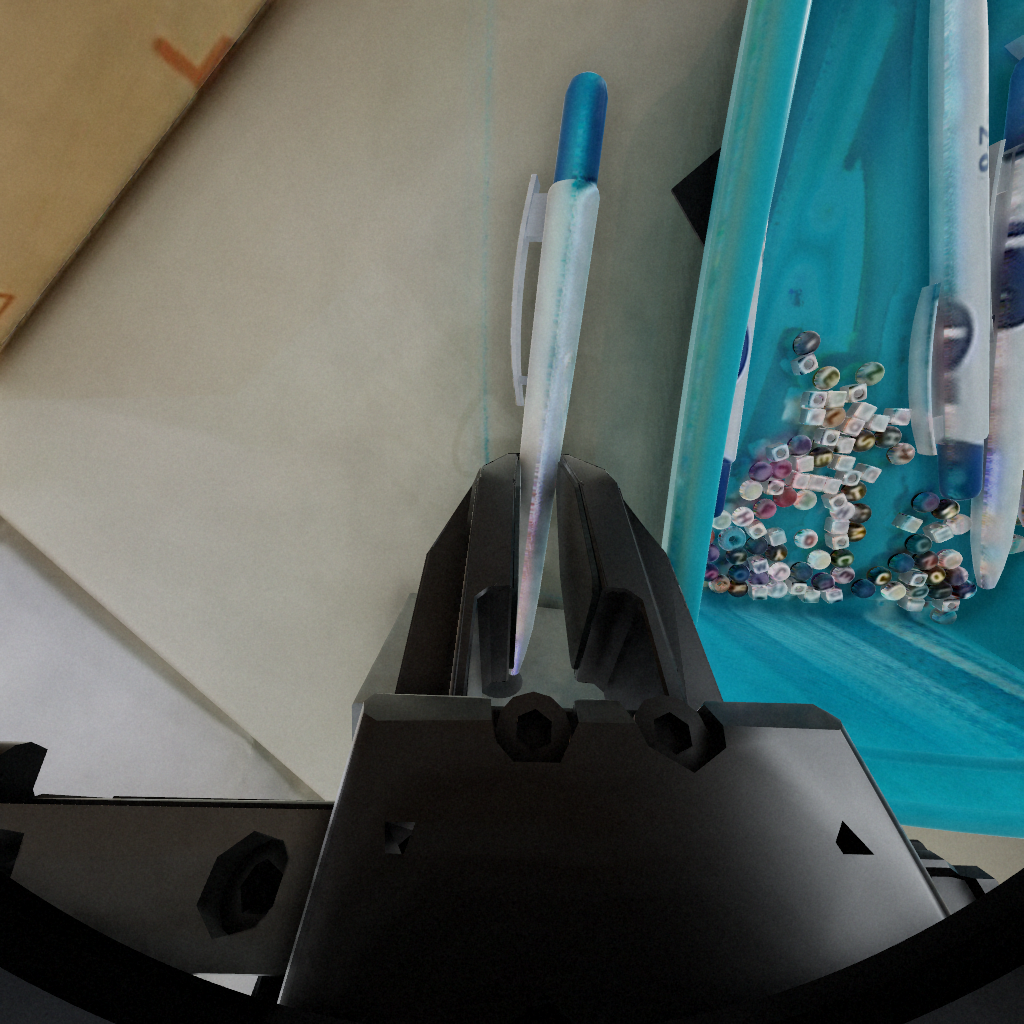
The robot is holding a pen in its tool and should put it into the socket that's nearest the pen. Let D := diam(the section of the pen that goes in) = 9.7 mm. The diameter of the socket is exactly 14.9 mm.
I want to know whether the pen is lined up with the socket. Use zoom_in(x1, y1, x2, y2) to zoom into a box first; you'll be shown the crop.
zoom_in(400, 560, 560, 720)
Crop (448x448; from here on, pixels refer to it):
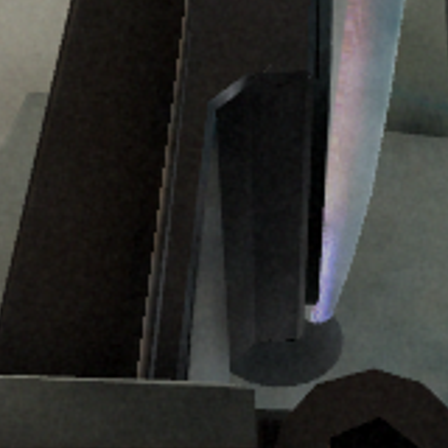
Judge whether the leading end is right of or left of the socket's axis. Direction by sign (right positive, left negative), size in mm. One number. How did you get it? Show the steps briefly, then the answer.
Leading end at (315, 315), socket at (274, 333)
Gap along the axis ≈ 0.0 mm
Pushed straight in, it lands at (315, 315)
Its miss has a component of 38.1 px right
Scale that way ≈ 9.24 px/mm
Offset = 38.1 / 9.24 = 4.1 mm
Answer: +4.1
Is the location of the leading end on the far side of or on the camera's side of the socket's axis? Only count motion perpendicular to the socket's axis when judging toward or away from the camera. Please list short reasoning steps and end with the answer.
Leading end at (315, 315), socket at (274, 333)
Gap along the axis ≈ 0.0 mm
Pushed straight in, it lands at (315, 315)
Its miss has a component of 24.6 px away from the camera
Scale that way ≈ 6.46 px/mm
Offset = 24.6 / 6.46 = 3.8 mm
Answer: Far side
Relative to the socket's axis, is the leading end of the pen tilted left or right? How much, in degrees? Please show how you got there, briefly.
Leading end at (315, 315)
30 mm back along its center line: (346, 71)
If it were straight, that would be at (350, 72)
The difference has a component of 4.1 px left
At about 9.86 px/mm, that's 4.1 / 9.86 = 0.4 mm
Its tail end leans asin(0.4 / 30) = 1° that way, so its leading end points right
Answer: Right, 1°
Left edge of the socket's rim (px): (204, 323)
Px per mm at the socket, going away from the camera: 6.7
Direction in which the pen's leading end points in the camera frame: [-0.10, 0.95, 0.30]
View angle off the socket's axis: 49°
